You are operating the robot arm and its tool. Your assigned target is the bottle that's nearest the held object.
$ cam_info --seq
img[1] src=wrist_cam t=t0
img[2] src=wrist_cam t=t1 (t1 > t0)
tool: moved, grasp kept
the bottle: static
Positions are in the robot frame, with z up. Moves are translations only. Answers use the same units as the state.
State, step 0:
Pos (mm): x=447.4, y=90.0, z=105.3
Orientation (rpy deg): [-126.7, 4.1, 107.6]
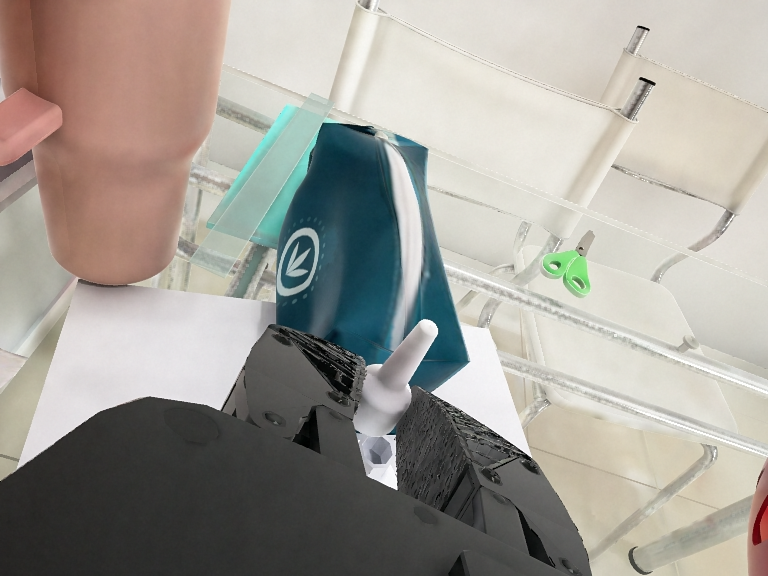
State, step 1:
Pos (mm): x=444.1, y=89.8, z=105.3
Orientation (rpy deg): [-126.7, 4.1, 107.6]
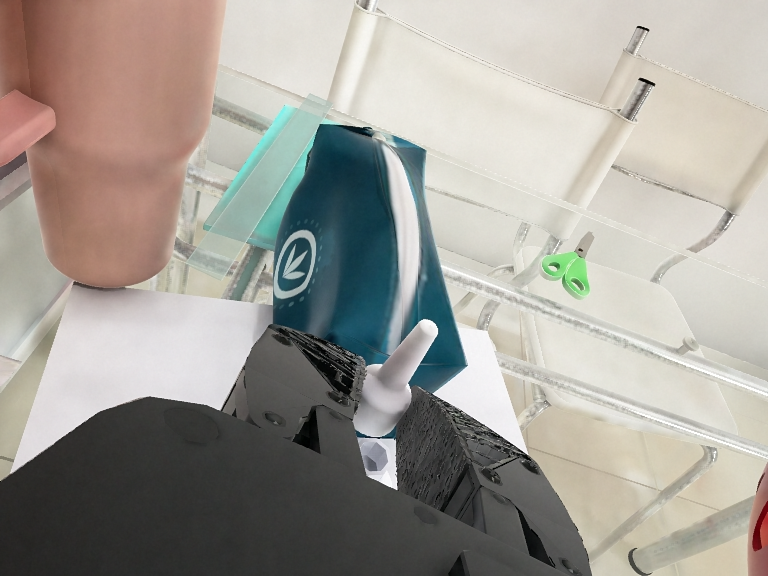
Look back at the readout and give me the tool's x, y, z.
x=444.1, y=89.8, z=105.3
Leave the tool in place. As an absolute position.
x=444.1, y=89.8, z=105.3
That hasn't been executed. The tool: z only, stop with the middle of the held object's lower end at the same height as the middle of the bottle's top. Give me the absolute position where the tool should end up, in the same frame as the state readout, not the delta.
x=444.1, y=89.8, z=81.7
